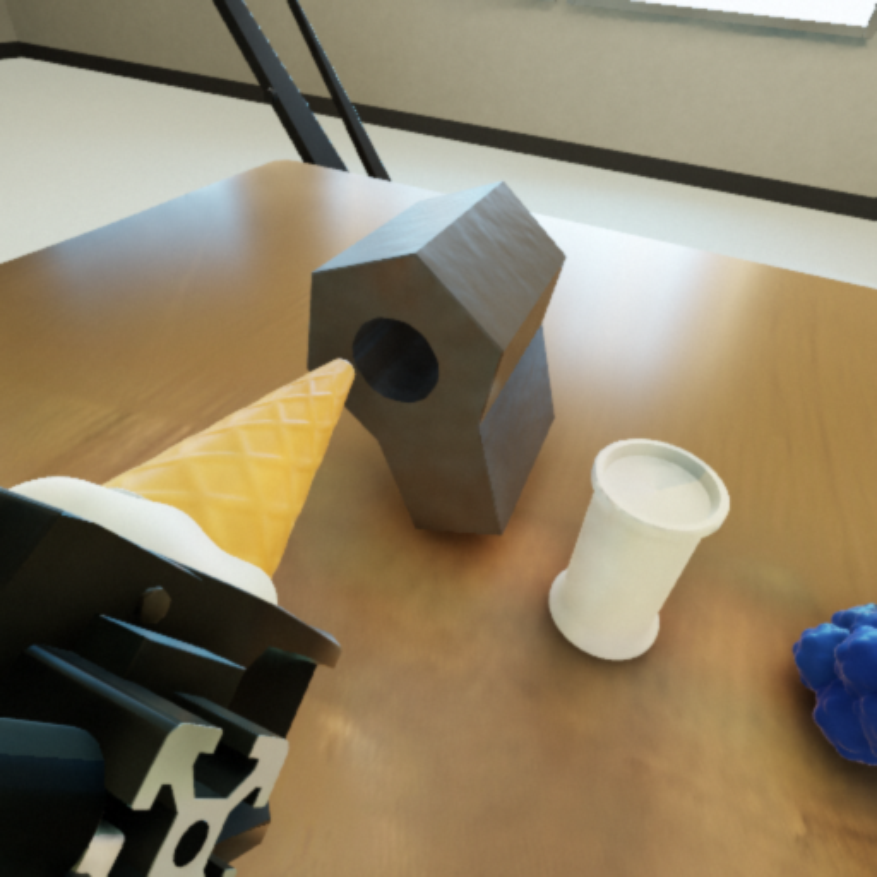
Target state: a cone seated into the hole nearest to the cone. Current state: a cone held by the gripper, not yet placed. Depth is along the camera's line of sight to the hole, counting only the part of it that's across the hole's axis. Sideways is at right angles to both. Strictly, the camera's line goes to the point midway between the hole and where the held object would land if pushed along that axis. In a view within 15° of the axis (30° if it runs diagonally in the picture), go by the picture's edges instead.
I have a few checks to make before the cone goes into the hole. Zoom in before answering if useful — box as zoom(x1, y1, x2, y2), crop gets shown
zoom(40, 60, 550, 570)
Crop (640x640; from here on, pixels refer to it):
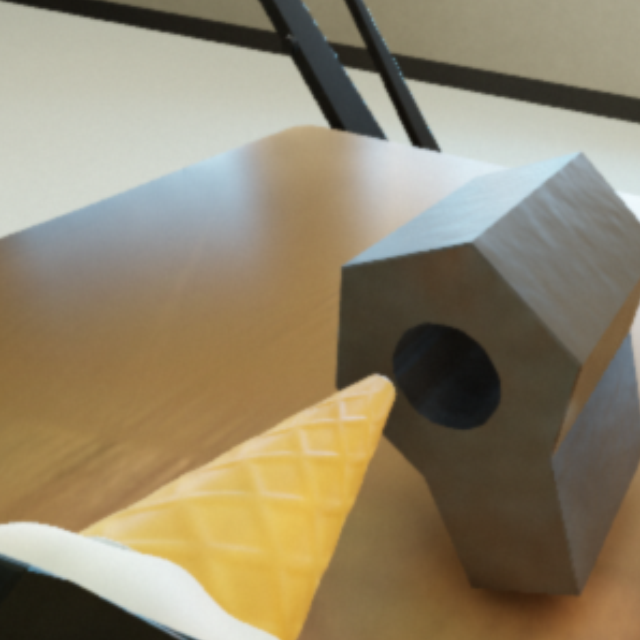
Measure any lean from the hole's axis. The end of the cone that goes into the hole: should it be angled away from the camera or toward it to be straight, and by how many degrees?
Away from the camera, 2.0°
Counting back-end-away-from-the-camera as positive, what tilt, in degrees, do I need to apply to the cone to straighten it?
-2.0 degrees
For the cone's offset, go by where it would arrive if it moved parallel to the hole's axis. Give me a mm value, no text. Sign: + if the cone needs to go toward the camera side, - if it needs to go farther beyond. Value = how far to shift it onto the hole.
-5.6
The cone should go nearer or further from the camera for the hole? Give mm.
Further, 5.6 mm.
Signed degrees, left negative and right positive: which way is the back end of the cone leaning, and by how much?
+2.9°
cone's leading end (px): (385, 384)
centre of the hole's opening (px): (445, 378)
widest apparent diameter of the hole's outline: 121 px
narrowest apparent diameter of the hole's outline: 91 px
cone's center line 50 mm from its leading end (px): (184, 607)
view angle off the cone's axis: 46.3 deg
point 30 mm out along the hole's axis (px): (364, 466)
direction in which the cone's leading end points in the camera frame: [0.37, -0.62, 0.69]
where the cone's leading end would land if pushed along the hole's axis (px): (435, 336)
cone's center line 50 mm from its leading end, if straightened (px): (172, 589)
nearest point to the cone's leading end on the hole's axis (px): (398, 429)
